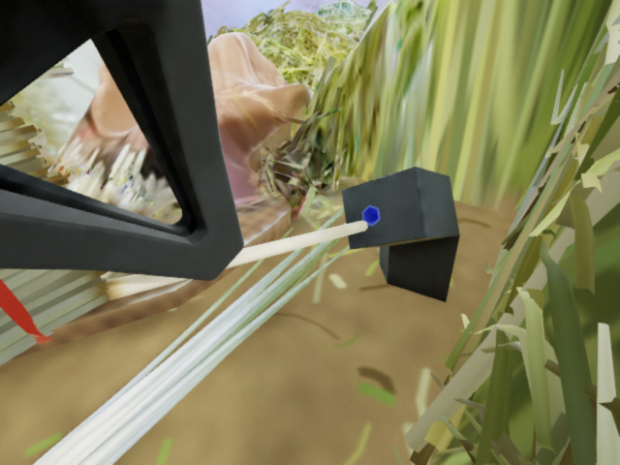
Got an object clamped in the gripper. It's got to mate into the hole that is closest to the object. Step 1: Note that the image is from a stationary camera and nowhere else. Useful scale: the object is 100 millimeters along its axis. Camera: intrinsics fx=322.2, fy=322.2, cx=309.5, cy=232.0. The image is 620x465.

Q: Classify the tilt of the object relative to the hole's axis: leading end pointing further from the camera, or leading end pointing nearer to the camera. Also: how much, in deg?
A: 3.9° nearer

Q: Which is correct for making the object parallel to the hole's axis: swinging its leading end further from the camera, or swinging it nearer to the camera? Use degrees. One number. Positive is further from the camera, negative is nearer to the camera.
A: +3.9

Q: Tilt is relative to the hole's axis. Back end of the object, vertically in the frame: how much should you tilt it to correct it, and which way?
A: 9.1°, up

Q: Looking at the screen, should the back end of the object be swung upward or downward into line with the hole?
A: upward

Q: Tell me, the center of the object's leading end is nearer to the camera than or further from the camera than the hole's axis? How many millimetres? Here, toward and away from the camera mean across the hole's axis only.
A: 1.4 mm further

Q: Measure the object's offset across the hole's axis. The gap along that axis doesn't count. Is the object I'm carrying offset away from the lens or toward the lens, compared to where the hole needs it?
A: It's offset away from the lens.

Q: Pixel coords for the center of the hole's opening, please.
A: (370, 215)

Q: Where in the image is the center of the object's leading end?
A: (363, 225)

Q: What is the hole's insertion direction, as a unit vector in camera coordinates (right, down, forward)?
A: [0.69, -0.02, 0.72]

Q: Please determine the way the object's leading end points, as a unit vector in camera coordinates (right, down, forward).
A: [0.73, -0.17, 0.66]

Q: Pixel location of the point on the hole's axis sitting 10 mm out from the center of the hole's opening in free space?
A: (357, 215)

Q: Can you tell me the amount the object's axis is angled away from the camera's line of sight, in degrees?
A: 39.2

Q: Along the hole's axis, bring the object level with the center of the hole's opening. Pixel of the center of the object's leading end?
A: (367, 225)
